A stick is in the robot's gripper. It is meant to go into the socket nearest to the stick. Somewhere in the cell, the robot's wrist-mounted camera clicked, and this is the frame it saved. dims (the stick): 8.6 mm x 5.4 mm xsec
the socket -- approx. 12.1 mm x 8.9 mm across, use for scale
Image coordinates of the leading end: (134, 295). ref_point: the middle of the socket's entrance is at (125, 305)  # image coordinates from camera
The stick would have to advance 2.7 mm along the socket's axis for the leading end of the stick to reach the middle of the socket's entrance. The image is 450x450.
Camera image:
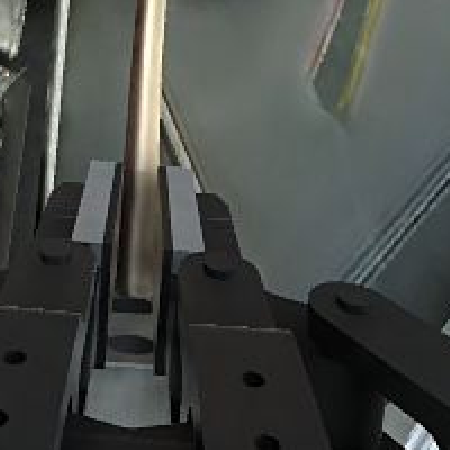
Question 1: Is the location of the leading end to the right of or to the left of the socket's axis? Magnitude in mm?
Right, 1.7 mm
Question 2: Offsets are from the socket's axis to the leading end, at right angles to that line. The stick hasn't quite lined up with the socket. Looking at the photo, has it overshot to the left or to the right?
It has overshot to the right.
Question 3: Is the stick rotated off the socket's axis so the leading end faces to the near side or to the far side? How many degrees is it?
Near side, 4°
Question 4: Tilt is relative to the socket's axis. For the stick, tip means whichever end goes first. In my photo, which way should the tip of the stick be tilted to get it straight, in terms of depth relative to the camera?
Away from the camera
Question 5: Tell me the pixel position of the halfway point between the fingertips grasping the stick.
(137, 223)
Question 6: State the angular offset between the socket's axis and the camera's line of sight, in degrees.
73°
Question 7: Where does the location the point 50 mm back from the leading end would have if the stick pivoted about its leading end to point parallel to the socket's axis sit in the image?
(149, 51)
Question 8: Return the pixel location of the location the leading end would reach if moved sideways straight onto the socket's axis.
(126, 292)
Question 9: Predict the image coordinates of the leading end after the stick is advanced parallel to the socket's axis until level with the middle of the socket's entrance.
(133, 309)
